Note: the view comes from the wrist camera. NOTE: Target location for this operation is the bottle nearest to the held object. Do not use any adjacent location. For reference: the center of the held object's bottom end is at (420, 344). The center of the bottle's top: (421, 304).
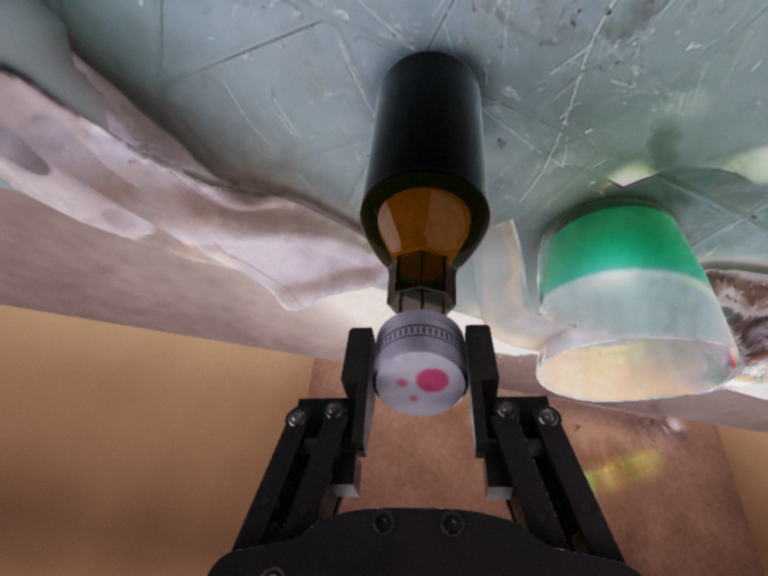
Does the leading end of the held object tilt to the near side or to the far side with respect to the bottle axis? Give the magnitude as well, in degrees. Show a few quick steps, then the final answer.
If it were straight, the held object would be seen about 65° from end-on
It's seen about 41° from end-on
Its rear end leans 65 - 41 = 24° to the near side, so its leading end points to the far side
=> 24° to the far side
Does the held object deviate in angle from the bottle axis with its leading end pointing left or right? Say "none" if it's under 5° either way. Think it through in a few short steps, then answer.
Leading end at (420, 344)
10 mm back along its center line: (420, 365)
If it were straight, that would be at (419, 373)
The difference has a component of 0.6 px right
At about 3.19 px/mm, that's 0.6 / 3.19 = 0.2 mm
Its rear end leans asin(0.2 / 10) = 1° that way, so its leading end points left
=> none
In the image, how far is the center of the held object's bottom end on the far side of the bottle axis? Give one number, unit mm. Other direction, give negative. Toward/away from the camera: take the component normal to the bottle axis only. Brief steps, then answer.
Leading end at (420, 344), bottle at (421, 304)
Gap along the axis ≈ 14.2 mm
Pushed straight on, it lands at (421, 307)
Its miss has a component of 2.3 px to the far side
Scale that way ≈ 1.45 px/mm
Offset = 2.3 / 1.45 = 1.6 mm
=> 1.6
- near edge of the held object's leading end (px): (421, 308)
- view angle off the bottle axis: 60°
